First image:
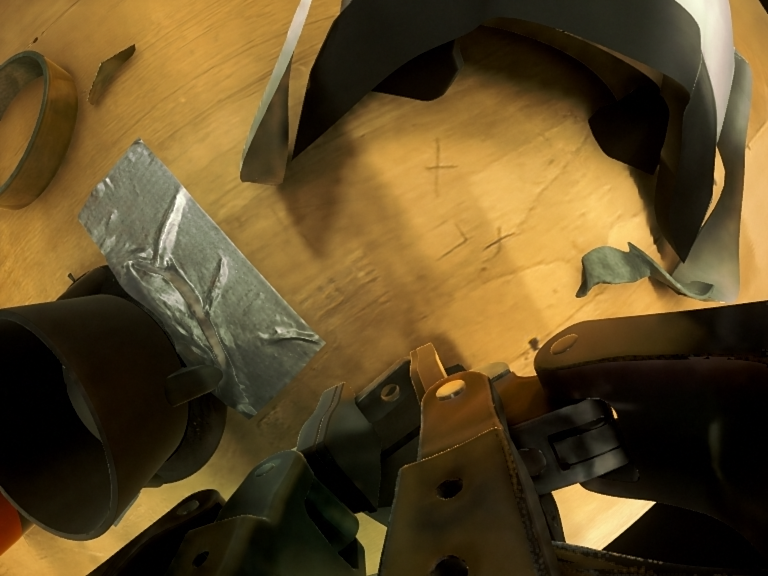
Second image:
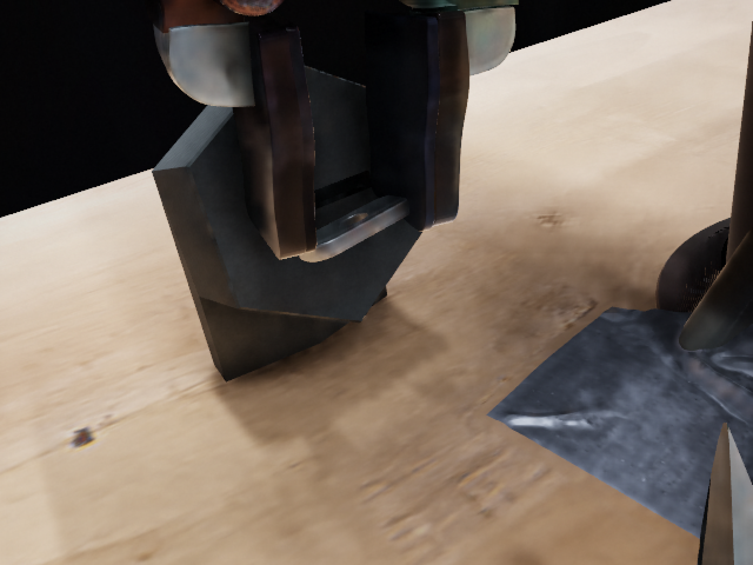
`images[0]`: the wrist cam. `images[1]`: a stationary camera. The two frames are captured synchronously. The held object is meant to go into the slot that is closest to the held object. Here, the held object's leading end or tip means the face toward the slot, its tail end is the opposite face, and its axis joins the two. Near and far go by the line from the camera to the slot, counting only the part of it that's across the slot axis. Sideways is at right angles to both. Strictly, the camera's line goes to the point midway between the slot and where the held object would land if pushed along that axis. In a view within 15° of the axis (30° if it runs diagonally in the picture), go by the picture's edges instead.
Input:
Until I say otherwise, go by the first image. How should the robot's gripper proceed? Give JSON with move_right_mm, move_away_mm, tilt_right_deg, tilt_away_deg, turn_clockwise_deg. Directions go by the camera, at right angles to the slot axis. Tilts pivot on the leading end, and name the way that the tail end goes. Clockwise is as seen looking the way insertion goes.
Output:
{"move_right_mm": -3.9, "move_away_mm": -3.8, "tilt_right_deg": 0, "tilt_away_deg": -1, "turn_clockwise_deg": 5}

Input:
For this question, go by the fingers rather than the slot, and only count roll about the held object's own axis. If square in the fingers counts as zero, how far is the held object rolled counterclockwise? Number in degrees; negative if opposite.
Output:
13
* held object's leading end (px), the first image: (399, 400)
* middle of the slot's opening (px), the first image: (413, 433)
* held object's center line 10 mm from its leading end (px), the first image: (378, 379)
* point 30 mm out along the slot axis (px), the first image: (349, 371)
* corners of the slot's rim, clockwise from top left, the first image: (380, 453), (444, 406), (448, 412), (383, 460)
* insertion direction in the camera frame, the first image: [0.58, 0.72, 0.37]
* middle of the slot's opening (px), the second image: (322, 197)
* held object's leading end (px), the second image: (341, 225)
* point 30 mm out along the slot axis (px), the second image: (411, 195)
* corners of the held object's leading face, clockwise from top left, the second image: (291, 242), (383, 194), (388, 208), (297, 257)
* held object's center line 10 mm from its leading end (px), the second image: (371, 227)
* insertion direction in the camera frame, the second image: [-0.55, -0.09, 0.83]
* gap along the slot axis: 0.98 cm
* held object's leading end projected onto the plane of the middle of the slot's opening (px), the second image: (316, 223)
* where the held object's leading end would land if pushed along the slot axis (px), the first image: (417, 419)
